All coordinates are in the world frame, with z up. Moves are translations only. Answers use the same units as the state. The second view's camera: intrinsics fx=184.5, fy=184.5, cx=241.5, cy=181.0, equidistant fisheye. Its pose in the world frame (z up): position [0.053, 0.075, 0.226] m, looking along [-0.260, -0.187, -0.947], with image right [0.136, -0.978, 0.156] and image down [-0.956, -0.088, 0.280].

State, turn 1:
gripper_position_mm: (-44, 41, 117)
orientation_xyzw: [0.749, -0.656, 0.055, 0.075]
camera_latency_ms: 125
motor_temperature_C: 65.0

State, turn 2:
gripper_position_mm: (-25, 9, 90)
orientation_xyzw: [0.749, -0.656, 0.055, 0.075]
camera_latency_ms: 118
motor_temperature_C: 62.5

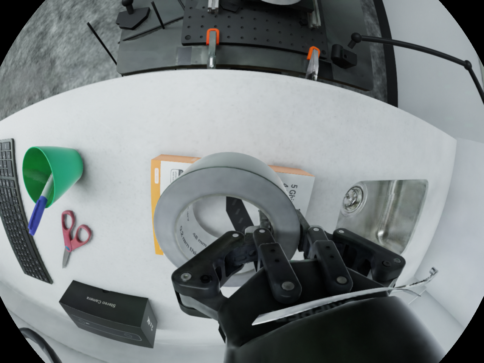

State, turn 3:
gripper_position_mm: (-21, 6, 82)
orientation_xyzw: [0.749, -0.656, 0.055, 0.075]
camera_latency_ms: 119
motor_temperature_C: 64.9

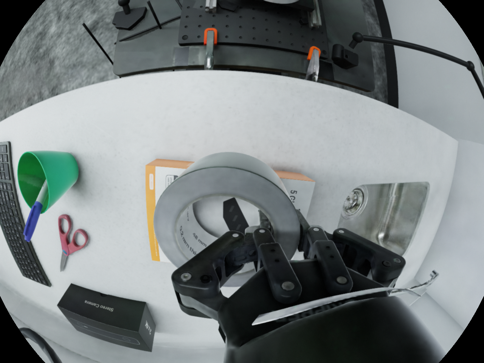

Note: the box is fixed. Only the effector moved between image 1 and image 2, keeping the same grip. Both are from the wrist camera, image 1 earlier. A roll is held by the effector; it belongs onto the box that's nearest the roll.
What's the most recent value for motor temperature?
64.9 C
